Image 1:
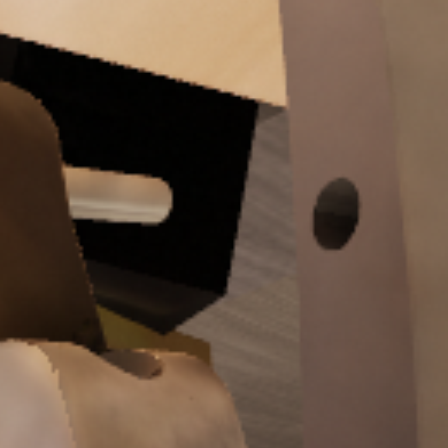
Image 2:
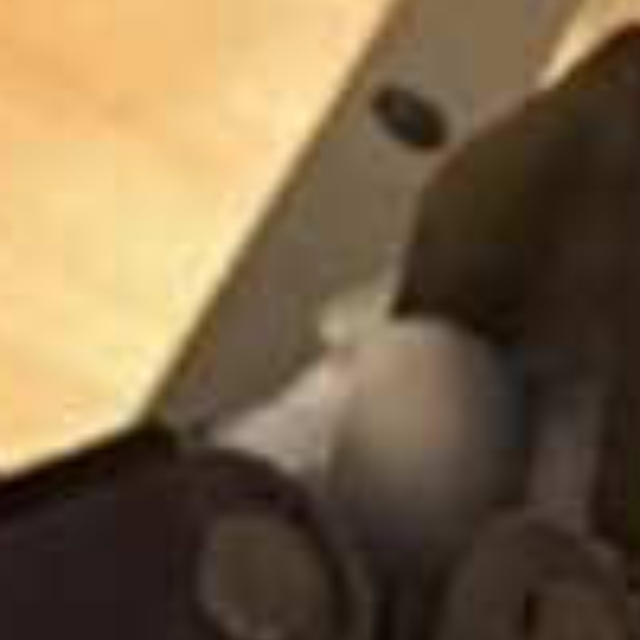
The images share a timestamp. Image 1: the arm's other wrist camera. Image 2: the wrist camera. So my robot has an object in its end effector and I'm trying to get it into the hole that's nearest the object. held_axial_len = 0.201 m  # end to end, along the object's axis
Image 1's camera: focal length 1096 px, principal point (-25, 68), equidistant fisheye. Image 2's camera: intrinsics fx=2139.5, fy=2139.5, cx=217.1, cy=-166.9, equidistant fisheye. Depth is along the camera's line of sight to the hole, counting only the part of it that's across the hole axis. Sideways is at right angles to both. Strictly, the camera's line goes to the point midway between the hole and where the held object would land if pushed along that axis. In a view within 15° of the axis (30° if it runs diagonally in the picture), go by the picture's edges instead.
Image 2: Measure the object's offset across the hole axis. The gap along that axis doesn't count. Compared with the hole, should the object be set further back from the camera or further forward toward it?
Further back
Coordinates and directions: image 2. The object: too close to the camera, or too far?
Too close
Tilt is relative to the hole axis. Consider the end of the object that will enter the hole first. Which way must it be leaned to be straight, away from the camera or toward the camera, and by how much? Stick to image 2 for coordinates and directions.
Toward the camera, 10°
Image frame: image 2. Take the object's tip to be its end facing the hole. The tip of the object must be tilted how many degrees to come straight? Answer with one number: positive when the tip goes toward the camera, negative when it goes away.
+10°
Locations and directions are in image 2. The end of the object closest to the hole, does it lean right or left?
It leans left.
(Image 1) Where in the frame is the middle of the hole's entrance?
(335, 214)
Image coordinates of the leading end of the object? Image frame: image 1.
(158, 201)
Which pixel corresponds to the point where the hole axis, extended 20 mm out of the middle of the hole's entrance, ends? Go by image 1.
(175, 182)
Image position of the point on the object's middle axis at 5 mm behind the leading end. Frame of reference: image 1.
(120, 197)
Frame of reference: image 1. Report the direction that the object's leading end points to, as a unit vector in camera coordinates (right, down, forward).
[0.81, 0.15, 0.57]
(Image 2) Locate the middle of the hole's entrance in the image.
(215, 467)
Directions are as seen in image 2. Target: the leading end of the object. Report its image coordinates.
(341, 330)
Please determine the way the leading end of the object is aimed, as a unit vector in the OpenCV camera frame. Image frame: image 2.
[-0.54, 0.46, 0.70]
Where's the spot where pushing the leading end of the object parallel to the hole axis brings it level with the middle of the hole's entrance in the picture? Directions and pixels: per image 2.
(210, 493)
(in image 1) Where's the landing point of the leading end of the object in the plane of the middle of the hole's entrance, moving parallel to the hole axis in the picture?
(340, 235)
